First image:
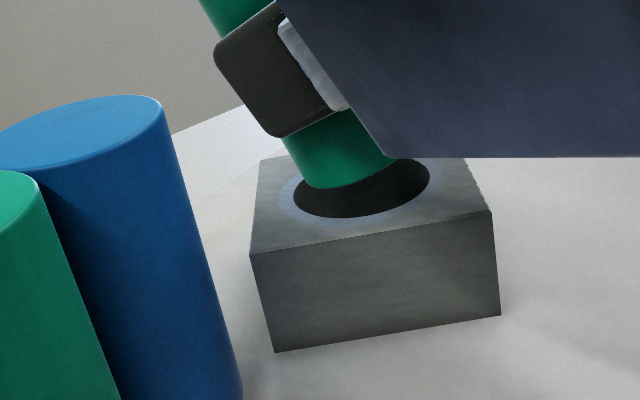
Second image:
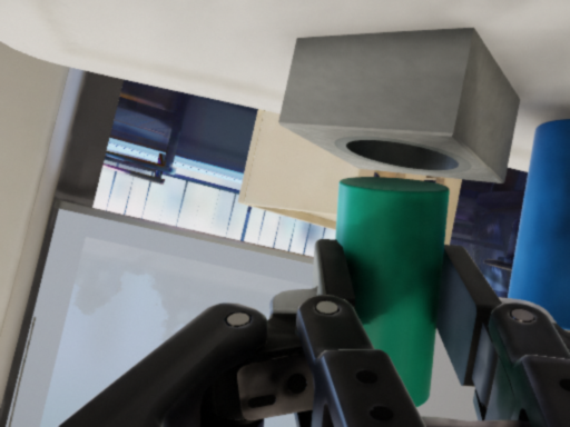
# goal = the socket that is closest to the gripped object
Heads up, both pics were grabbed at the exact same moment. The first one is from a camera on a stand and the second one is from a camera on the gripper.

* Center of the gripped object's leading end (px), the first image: (365,149)
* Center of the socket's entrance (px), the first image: (360,184)
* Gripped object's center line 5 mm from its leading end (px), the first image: (354,130)
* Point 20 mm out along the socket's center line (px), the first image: (345,100)
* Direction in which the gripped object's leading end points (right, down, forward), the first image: [0.47, 0.79, 0.39]
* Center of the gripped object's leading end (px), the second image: (393,183)
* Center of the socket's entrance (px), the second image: (401,156)
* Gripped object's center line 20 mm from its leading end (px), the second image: (387,255)
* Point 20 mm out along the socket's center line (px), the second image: (386,227)
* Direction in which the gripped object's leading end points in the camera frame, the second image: [0.05, -0.98, -0.18]
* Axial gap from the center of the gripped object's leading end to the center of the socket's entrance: 8.3 mm
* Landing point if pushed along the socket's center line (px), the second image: (399,153)
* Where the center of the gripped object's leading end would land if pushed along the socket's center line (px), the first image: (371,183)

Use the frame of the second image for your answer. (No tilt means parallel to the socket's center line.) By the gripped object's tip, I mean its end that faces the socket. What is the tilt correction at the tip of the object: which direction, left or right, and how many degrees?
Right, 7°

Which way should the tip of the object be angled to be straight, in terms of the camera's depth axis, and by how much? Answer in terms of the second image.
Away from the camera, 16°

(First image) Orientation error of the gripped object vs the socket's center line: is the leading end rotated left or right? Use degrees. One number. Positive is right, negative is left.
+17

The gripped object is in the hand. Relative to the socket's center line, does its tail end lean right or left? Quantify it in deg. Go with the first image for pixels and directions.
Left, 17°
